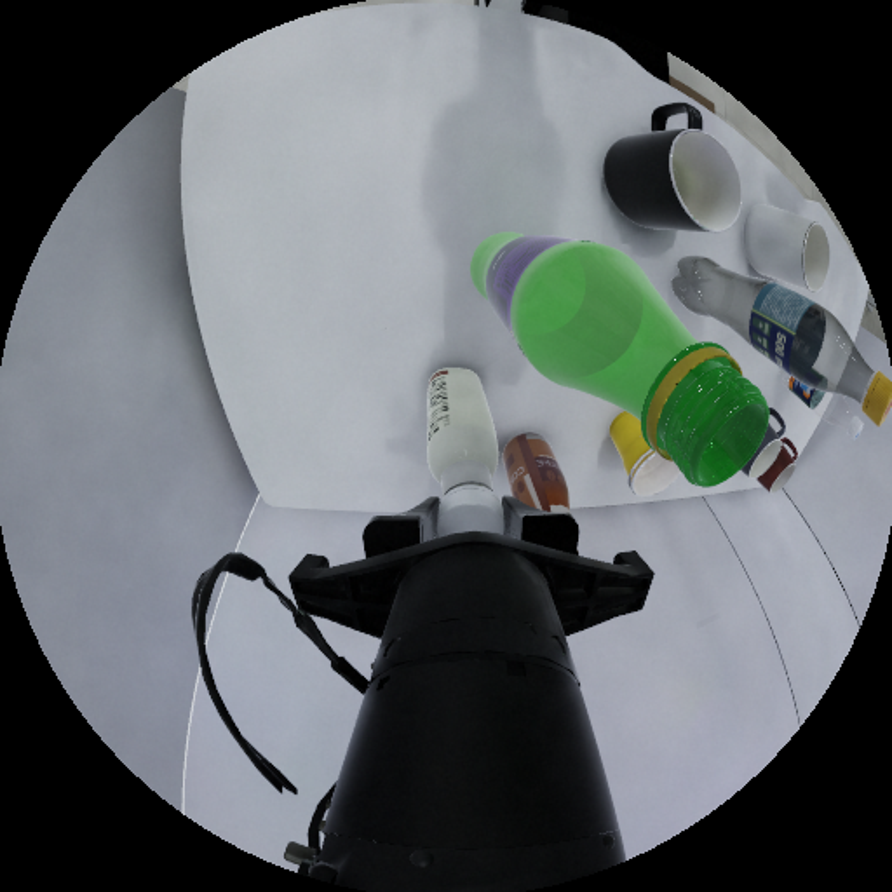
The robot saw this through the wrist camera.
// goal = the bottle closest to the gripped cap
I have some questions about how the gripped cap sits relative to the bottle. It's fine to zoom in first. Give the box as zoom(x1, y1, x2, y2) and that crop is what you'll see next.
zoom(360, 390, 540, 570)
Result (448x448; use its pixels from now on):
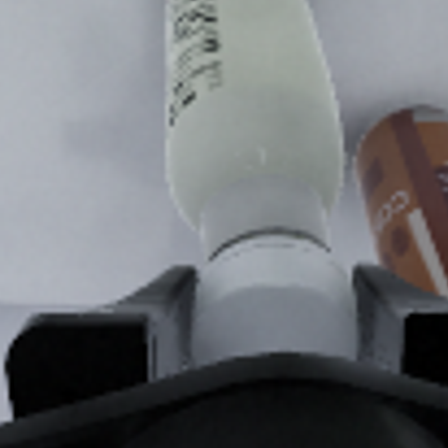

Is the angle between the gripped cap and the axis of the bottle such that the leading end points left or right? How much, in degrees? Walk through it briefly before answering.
Leading end at [274, 304]
10 mm back along its center line: [274, 330]
If it were straight, that would be at [278, 338]
The difference has a component of 3.0 px left
At about 4.33 px/mm, that's 3.0 / 4.33 = 0.7 mm
Its back end leans asin(0.7 / 10) = 4° that way, so its leading end points right
=> right, 4°

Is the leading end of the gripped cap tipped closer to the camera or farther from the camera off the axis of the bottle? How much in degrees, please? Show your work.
Leading end at [274, 304]
10 mm back along its center line: [274, 330]
If it were straight, that would be at [278, 338]
The difference has a component of 6.8 px closer to the camera
At about 2.52 px/mm, that's 6.8 / 2.52 = 2.7 mm
Its back end leans asin(2.7 / 10) = 16° that way, so its leading end points farther from the camera
=> farther, 16°

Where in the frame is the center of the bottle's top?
[270, 272]

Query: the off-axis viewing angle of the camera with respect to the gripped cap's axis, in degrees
36°

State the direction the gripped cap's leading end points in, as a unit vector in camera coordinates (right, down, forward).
[0.06, -0.41, 0.91]

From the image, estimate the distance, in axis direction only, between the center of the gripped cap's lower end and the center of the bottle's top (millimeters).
13.5 mm

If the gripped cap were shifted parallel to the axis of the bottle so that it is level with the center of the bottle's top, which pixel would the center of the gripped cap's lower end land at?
[269, 263]
